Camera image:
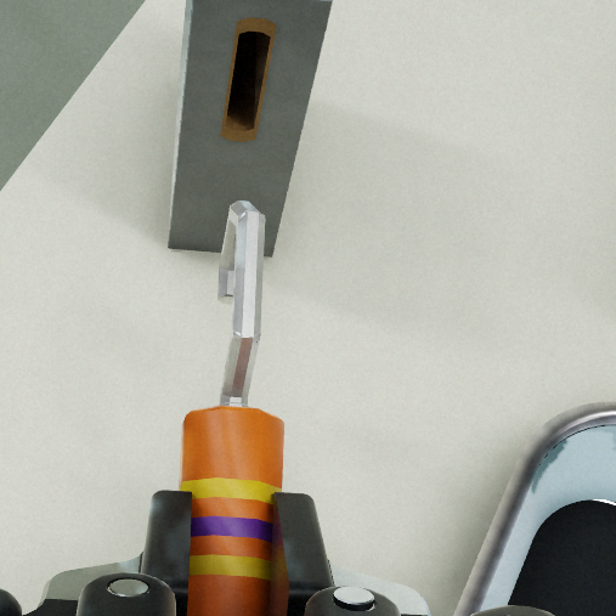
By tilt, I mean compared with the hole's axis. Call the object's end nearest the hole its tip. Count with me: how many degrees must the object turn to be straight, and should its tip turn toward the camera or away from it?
12 degrees, away from the camera.

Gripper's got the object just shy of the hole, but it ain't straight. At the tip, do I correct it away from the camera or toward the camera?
Away

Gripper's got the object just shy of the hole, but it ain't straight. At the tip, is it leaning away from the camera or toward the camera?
Toward

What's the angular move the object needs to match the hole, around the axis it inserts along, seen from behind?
3 degrees counterclockwise

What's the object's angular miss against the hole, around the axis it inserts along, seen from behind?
3 degrees clockwise

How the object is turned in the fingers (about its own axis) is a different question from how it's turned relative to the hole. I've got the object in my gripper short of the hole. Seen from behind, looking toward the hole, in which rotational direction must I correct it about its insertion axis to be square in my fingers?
Counter-clockwise

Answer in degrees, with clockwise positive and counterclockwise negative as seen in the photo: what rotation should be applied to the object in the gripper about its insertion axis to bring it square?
-6°
